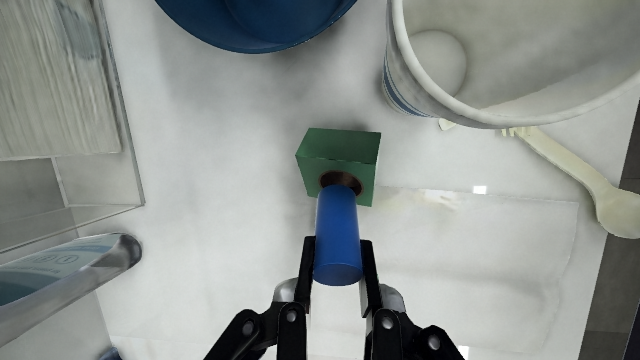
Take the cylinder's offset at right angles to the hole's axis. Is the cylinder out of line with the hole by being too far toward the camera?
No

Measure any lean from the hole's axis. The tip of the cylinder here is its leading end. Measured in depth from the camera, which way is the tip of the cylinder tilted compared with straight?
Away from the camera

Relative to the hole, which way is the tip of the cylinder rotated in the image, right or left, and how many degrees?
Left, 12 degrees

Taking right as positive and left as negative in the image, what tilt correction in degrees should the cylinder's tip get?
12°

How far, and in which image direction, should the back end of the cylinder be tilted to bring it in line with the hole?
12° to the left
